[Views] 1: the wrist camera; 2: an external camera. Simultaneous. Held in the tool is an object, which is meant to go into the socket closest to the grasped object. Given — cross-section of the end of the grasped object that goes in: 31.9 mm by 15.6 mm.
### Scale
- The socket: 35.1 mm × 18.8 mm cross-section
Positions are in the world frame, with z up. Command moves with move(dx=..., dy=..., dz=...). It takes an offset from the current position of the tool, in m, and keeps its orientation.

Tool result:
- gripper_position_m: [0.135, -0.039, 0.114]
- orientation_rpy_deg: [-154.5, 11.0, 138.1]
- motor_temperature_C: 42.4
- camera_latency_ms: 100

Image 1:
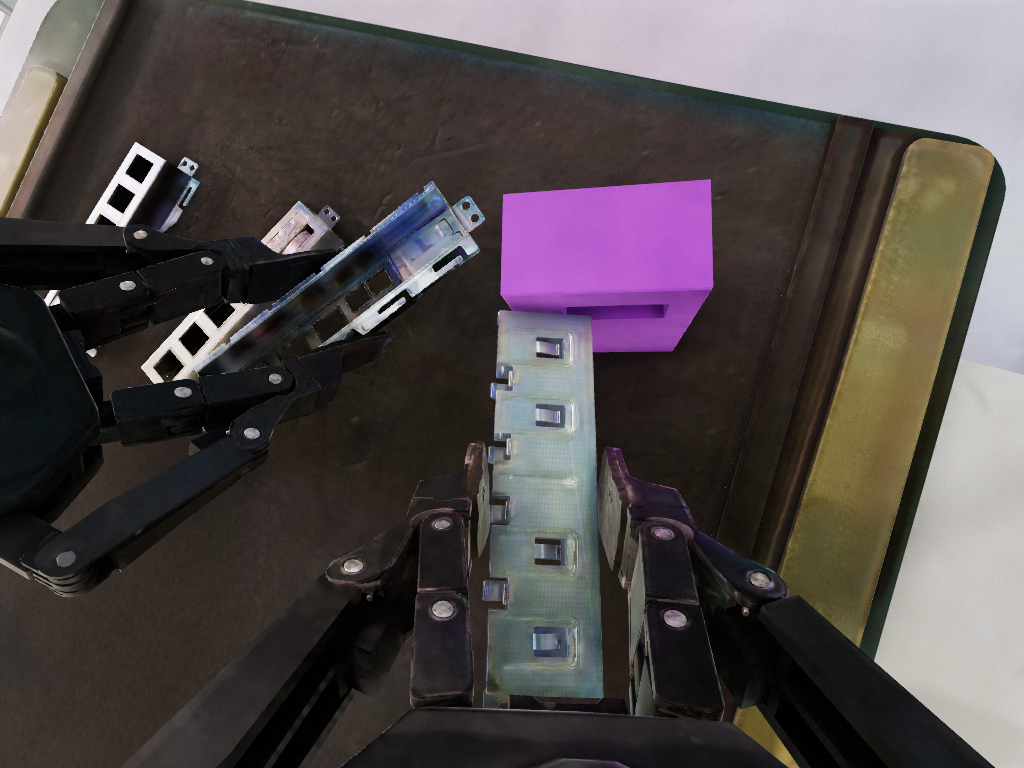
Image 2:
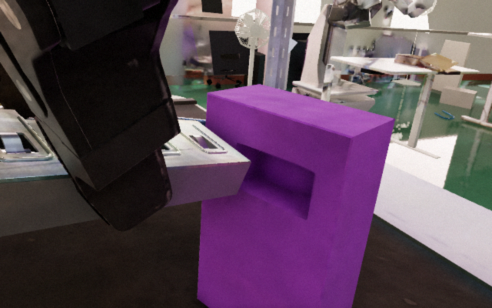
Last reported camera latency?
100 ms
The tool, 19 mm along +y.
move(dx=0.000, dy=0.019, dz=0.000)
